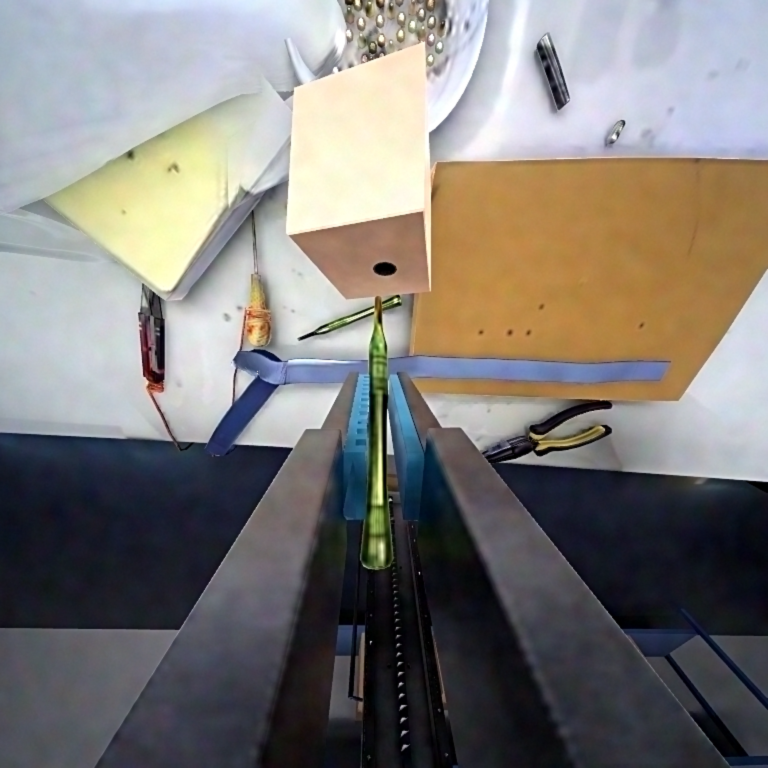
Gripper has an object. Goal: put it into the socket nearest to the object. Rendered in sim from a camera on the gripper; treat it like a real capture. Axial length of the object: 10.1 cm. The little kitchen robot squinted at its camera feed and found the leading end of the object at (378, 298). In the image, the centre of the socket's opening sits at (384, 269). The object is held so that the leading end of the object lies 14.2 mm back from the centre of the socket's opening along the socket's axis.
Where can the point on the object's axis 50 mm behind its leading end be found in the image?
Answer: (377, 404)
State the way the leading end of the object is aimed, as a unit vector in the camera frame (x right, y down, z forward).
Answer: [0.00, -0.95, 0.33]
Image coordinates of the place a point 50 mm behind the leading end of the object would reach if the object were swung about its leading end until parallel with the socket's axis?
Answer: (375, 407)
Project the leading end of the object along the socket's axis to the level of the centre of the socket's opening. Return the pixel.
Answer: (378, 268)
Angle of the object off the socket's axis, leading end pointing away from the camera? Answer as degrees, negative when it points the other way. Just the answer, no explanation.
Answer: 15
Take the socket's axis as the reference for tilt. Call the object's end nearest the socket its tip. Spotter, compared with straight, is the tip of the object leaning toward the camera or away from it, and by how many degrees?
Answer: Away from the camera, 15°
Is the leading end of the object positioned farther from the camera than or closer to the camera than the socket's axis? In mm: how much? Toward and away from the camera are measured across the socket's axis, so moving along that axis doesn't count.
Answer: 0 mm
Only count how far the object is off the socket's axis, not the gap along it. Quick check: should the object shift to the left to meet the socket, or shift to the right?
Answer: It should shift to the right.
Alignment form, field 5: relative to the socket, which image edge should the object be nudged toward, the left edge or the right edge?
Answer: Right edge
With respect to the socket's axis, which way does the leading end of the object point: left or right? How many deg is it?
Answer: left, 1 deg
